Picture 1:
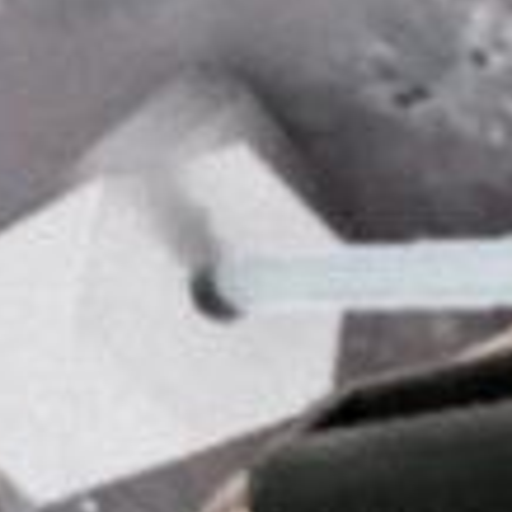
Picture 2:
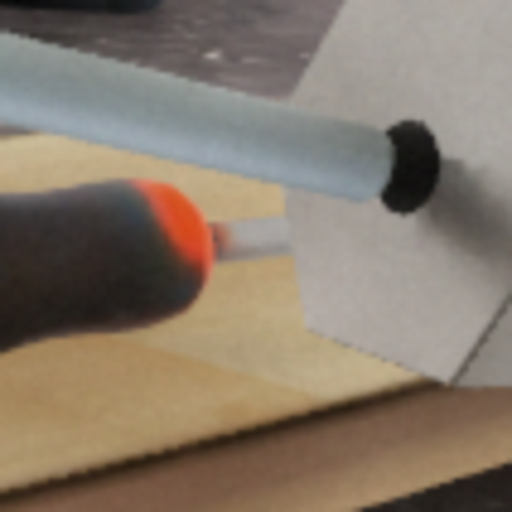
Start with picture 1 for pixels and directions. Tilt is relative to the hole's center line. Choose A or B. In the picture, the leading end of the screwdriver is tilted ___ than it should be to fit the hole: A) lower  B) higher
B

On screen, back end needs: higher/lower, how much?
Higher, 12°

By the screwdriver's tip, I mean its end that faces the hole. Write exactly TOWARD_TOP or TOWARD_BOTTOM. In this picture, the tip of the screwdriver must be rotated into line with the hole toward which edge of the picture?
TOWARD_BOTTOM
